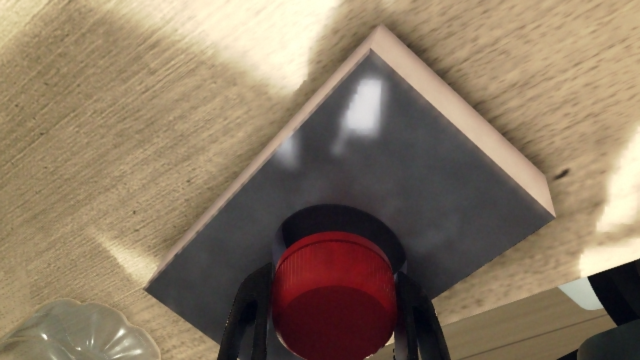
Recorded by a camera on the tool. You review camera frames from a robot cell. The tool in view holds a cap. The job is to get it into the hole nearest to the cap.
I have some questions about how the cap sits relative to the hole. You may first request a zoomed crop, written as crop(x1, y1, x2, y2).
crop(200, 120, 440, 360)
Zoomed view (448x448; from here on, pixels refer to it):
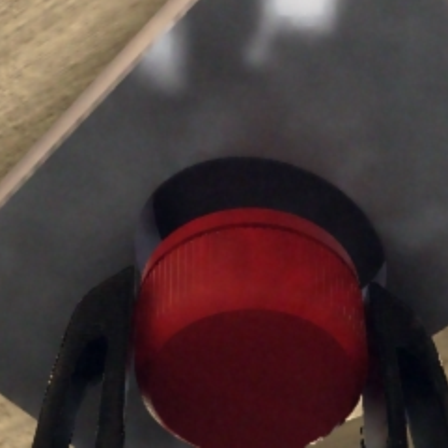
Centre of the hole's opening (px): (257, 263)
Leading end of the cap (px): (249, 296)
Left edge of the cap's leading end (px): (140, 278)
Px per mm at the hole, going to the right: 7.0
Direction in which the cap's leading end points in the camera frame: [0.01, -0.52, 0.85]
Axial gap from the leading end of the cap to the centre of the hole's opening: 5.0 mm
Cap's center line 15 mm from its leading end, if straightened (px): (227, 372)
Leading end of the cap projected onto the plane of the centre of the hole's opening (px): (256, 273)
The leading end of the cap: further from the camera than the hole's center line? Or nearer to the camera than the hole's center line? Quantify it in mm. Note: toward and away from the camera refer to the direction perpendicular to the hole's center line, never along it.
Further, 1.8 mm
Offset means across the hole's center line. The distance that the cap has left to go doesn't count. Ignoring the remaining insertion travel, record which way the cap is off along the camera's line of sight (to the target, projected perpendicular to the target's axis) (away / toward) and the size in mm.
Away, 1.8 mm
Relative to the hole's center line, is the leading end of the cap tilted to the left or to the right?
Left
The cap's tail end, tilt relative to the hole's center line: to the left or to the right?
Right
